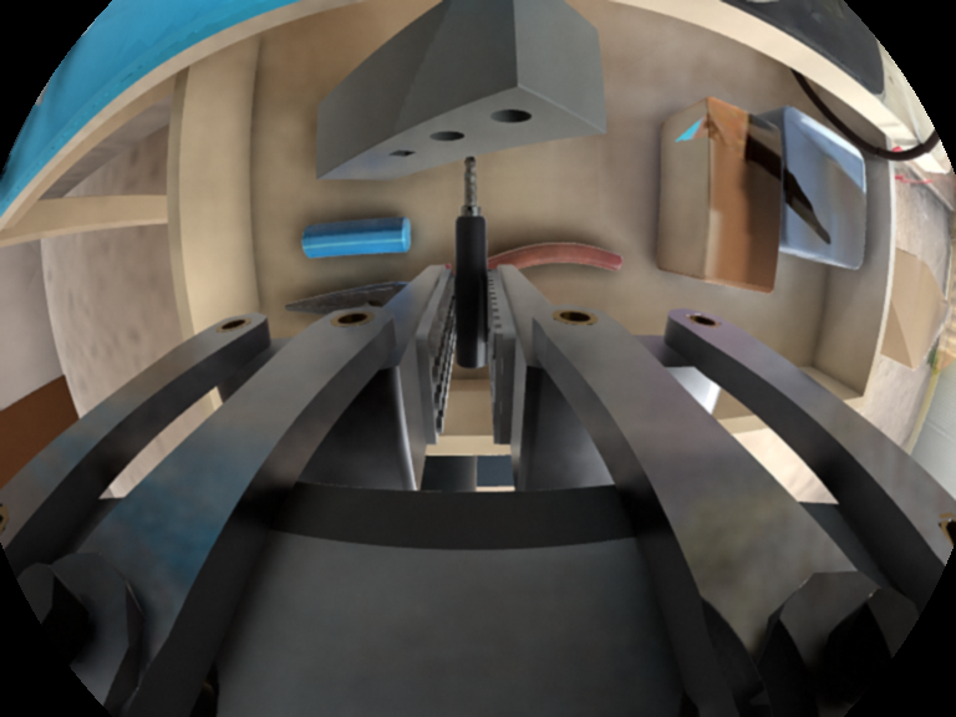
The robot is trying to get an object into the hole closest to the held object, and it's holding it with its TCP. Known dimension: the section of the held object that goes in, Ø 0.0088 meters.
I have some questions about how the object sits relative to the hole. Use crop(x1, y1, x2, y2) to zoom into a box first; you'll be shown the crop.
crop(360, 120, 540, 300)
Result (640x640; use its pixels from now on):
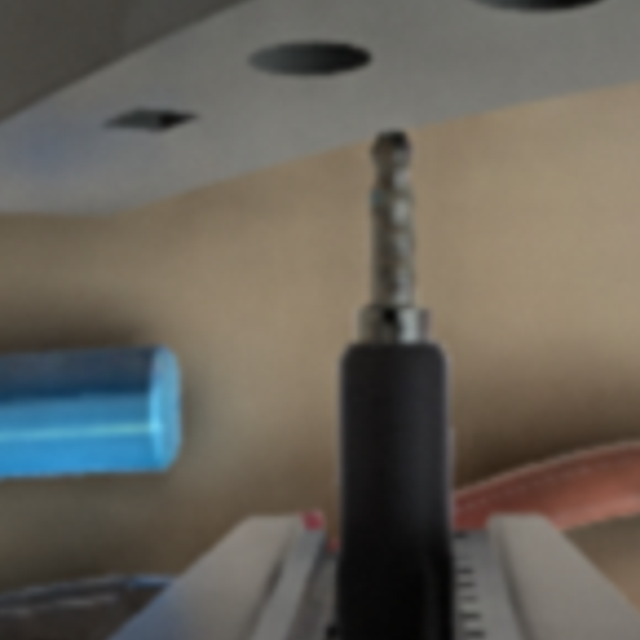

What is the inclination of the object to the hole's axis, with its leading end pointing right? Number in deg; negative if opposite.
0

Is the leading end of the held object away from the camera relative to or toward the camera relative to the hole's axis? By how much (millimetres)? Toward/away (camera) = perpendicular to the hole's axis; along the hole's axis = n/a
1.4 mm away

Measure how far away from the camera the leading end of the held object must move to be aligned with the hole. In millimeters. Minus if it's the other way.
-1.4

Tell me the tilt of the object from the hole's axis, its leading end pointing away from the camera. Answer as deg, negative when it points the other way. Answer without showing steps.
-4

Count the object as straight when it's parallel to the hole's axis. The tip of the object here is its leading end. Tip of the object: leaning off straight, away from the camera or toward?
Toward
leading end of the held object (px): (391, 130)
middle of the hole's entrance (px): (309, 59)
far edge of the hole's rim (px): (311, 75)
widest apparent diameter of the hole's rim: 124 px
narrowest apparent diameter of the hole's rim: 34 px
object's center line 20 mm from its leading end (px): (393, 377)
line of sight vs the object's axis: 81°
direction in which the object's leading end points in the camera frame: [-0.01, -0.92, -0.40]
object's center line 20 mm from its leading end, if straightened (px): (395, 377)
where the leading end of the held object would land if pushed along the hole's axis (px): (390, 62)
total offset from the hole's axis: 6.4 mm
